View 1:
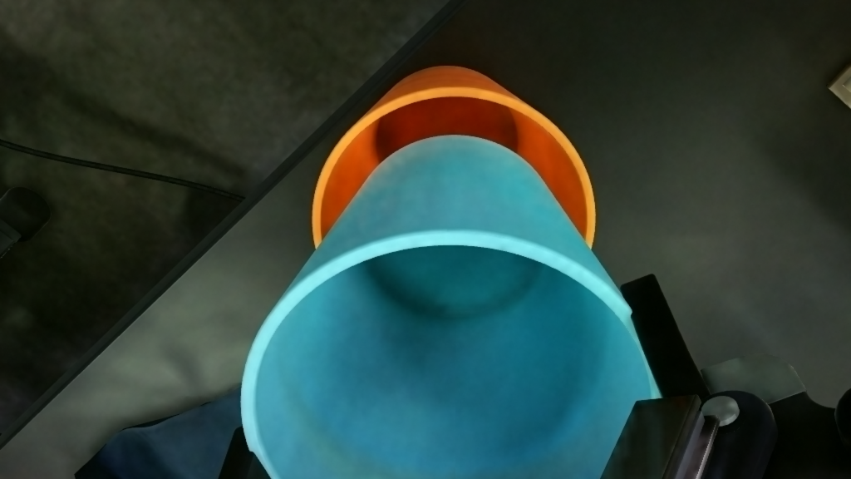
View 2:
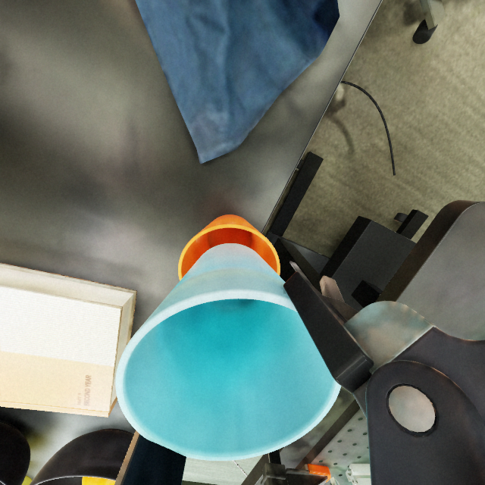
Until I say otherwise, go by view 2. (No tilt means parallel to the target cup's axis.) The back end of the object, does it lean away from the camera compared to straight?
No
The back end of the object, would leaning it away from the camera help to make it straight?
Yes
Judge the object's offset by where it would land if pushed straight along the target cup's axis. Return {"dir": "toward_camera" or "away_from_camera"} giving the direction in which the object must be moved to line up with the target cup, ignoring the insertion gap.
{"dir": "toward_camera"}
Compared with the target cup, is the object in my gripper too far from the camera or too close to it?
It's too far from the camera.
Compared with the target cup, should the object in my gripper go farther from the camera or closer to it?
It should go closer to the camera.
